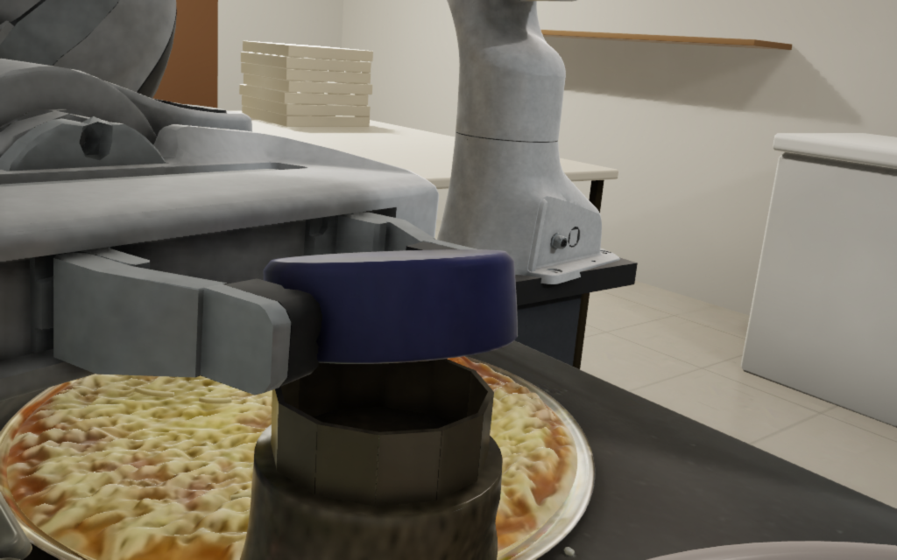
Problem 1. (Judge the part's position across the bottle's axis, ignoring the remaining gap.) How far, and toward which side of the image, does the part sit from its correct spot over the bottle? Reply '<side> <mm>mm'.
right 1.4mm
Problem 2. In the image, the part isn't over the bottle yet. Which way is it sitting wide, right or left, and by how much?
Right, 1.4 mm
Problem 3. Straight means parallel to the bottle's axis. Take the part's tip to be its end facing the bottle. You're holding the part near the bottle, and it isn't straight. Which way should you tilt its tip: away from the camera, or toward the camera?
away
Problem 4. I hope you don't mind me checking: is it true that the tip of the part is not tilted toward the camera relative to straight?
No
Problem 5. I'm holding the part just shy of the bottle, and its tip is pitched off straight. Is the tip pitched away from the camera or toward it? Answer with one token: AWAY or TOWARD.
TOWARD
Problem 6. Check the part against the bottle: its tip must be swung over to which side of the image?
Left
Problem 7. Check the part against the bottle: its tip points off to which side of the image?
Right
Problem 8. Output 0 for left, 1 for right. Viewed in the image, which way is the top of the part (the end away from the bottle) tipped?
0
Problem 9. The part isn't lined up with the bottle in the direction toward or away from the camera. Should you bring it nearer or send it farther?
Nearer
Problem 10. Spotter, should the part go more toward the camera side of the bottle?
Yes
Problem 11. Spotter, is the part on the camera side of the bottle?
No
